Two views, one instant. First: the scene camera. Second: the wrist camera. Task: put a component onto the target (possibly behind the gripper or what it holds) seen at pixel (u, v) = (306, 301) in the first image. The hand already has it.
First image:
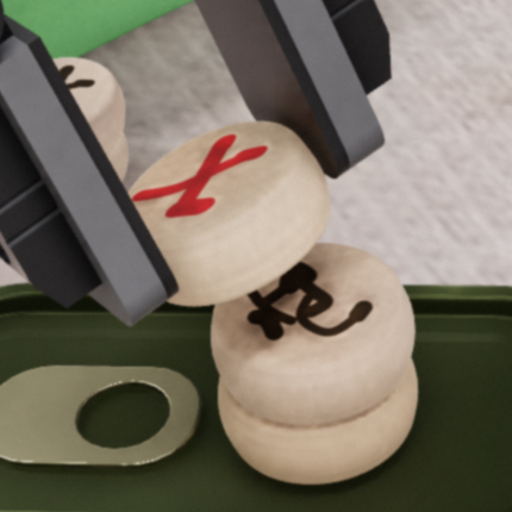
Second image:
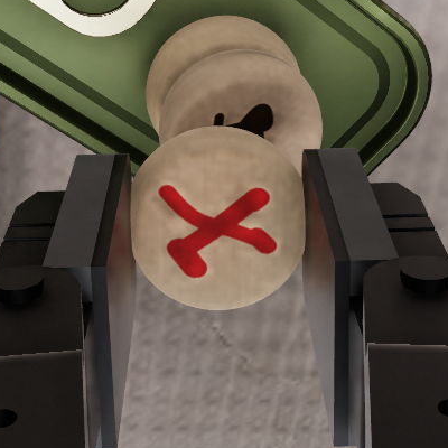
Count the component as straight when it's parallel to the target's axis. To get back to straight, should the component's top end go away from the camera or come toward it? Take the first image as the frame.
Toward
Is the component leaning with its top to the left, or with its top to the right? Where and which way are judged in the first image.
Top to the left
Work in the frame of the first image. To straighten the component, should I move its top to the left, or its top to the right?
Top to the right
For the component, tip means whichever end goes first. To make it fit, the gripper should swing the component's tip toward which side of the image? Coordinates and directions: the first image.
Left
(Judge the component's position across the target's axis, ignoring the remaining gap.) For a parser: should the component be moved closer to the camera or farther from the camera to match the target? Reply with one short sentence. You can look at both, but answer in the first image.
It should be moved farther from the camera.
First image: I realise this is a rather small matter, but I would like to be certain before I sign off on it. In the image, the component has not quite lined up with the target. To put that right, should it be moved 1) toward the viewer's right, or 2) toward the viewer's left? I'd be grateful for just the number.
1
